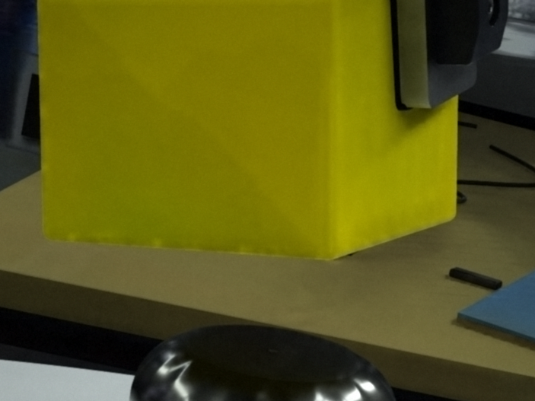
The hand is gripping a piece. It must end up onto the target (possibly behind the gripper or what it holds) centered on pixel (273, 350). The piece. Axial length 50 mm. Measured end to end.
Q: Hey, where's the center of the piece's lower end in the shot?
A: (255, 230)

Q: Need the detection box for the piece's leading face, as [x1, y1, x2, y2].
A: [39, 204, 458, 262]

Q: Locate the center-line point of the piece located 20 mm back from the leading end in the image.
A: (255, 103)

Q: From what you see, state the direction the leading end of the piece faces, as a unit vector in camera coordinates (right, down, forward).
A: [0.00, 0.98, 0.20]

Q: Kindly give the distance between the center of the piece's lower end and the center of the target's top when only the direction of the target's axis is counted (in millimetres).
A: 17.1

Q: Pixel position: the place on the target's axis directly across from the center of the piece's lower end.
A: (288, 246)

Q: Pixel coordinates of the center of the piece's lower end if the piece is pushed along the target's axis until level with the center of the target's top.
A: (241, 333)

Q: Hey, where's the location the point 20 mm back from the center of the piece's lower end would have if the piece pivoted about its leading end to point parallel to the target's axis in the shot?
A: (273, 106)

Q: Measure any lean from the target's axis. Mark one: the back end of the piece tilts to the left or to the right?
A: left

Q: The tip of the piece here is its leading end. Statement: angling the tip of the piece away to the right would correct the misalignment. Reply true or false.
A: false

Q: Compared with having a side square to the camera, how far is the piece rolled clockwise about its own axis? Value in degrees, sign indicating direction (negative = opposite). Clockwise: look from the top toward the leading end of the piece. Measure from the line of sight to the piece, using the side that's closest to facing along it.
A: 27

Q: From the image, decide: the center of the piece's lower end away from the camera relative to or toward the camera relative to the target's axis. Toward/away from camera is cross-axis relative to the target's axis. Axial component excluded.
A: Away

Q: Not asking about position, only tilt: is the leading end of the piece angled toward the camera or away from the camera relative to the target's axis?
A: Toward

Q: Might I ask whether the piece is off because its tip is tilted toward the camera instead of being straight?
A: Yes

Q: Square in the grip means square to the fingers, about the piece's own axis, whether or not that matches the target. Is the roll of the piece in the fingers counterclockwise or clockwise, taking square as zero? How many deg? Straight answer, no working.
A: 0°

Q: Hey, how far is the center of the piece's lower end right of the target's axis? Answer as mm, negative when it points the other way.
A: -5.4

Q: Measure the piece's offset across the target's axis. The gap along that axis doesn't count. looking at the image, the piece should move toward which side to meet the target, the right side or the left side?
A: the right side

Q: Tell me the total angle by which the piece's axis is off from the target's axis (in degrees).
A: 10
